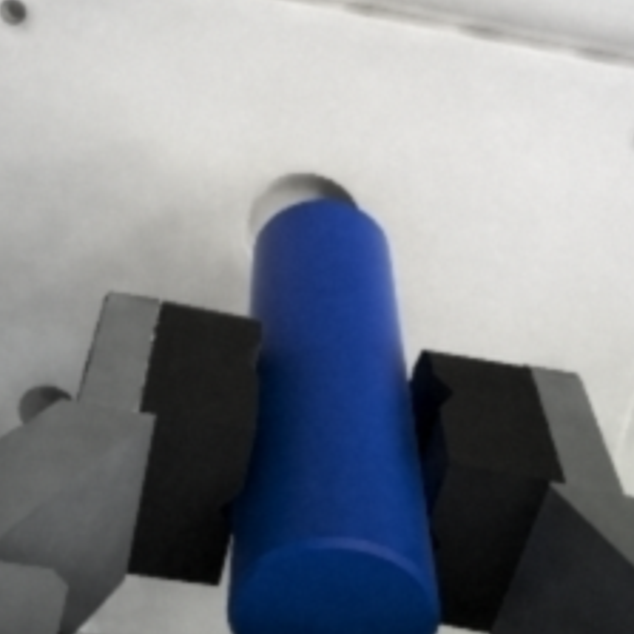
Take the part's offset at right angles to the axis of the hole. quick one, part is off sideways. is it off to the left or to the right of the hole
to the right
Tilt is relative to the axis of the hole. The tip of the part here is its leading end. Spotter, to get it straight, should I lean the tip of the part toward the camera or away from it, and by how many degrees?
Away from the camera, 8.8°
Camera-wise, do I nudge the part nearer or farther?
farther
